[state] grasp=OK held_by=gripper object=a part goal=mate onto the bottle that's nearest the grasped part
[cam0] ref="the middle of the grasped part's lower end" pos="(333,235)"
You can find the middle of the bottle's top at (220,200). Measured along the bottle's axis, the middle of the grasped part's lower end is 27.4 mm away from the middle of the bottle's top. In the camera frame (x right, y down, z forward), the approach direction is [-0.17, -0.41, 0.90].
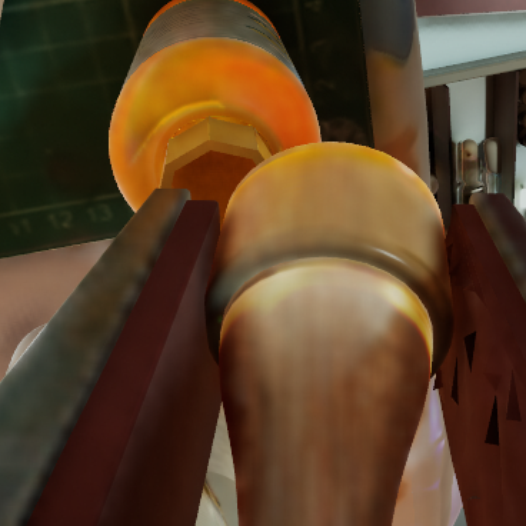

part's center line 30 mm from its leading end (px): (317,490)
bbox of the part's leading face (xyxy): [225, 140, 443, 315]
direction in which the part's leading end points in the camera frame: [0.03, -0.58, 0.82]
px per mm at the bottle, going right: 7.2
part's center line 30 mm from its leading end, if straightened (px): (404,430)
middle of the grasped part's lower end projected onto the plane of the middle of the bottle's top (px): (301,149)

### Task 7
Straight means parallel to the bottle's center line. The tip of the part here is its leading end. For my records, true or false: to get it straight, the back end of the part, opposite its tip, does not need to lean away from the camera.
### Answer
True

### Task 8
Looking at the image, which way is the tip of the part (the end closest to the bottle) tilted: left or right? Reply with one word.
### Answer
right

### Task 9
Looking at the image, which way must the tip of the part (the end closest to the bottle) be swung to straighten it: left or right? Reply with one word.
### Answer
left

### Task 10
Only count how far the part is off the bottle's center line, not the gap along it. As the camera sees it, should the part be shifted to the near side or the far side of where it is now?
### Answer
the far side
